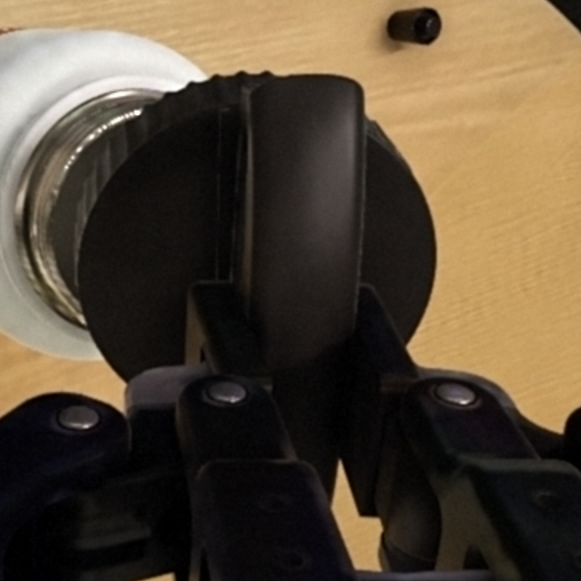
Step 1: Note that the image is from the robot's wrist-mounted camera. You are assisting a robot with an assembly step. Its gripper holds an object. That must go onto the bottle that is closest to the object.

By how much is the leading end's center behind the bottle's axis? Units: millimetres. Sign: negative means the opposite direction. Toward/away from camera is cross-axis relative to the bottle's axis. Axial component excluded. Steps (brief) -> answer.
Leading end at (244, 236), bottle at (158, 226)
Gap along the axis ≈ 42.6 mm
Pushed straight on, it lands at (159, 203)
Its miss has a component of 7.6 px toward the viewer
Scale that way ≈ 3.72 px/mm
Offset = 7.6 / 3.72 = 2.0 mm
So: -2.0

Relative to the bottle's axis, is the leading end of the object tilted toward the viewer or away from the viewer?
away

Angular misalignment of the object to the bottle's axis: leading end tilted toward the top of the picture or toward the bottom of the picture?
up

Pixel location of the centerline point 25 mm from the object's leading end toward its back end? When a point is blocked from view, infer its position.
(260, 288)

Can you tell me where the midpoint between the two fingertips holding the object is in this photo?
(277, 337)

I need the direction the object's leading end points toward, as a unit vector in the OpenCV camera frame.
[-0.03, -0.45, 0.89]

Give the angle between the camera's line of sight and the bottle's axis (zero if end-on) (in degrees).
26

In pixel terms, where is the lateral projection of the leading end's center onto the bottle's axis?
(242, 263)
